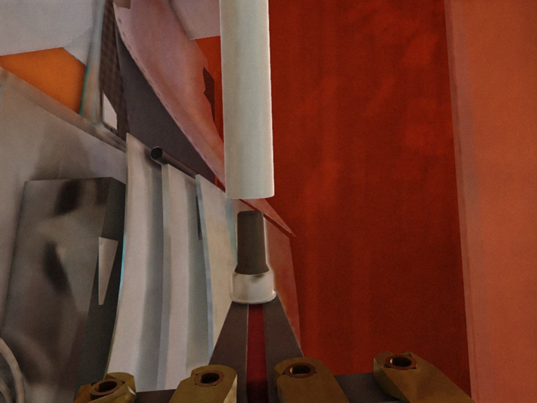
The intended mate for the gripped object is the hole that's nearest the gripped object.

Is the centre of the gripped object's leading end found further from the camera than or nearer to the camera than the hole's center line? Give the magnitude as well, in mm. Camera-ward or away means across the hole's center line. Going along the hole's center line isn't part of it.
Can't tell exactly from this view: somewhere between 8.0 mm nearer and 5.0 mm further. I'd look again from closer, or from another side.

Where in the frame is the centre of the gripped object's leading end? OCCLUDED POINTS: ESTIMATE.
[250, 212]

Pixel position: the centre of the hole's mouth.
[250, 195]

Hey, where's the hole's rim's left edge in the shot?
[228, 196]

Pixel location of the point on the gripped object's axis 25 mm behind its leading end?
[252, 289]

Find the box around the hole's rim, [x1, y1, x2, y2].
[229, 193, 271, 198]

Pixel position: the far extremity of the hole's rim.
[249, 193]

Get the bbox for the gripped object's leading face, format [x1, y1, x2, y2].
[236, 210, 263, 214]

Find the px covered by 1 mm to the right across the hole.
3.2

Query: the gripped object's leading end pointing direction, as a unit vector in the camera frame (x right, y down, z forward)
[-0.03, -0.99, -0.12]

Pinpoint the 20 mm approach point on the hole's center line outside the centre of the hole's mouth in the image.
[252, 259]

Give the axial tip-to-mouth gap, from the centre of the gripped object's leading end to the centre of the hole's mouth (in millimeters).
5.3 mm

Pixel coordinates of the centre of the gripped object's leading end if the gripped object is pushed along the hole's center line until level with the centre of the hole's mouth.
[249, 195]

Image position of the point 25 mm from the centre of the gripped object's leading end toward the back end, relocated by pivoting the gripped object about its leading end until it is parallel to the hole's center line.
[253, 288]
